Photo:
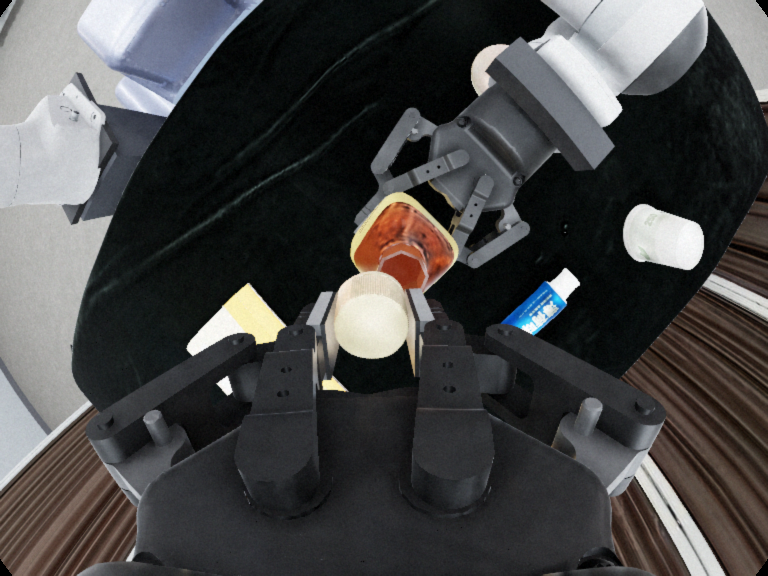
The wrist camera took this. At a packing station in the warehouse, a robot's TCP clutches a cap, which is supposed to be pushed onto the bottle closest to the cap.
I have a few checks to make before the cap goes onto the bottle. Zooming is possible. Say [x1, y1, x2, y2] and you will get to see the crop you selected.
[300, 210, 470, 380]
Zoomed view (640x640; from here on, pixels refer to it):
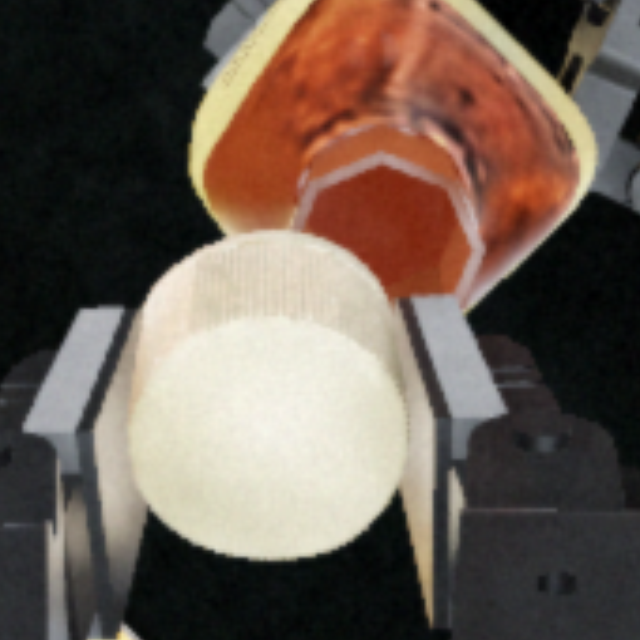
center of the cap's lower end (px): x=267, y=344
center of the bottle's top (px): x=382, y=251
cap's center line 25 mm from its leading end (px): x=266, y=445
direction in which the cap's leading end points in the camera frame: [-0.03, -0.38, 0.93]
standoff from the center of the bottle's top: 3.2 mm
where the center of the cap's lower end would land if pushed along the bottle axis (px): x=270, y=335
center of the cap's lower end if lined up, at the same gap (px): x=382, y=258
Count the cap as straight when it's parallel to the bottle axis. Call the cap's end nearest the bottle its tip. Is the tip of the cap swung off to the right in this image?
No.
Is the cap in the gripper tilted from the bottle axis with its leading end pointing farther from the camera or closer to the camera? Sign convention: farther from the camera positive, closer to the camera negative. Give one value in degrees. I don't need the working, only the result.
-4
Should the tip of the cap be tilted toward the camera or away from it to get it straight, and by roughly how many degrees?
Away from the camera, 4°
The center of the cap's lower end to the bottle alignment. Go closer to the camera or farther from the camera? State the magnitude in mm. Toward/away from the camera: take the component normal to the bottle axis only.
closer, 13.0 mm
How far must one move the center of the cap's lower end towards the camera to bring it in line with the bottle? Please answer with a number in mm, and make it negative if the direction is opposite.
13.0
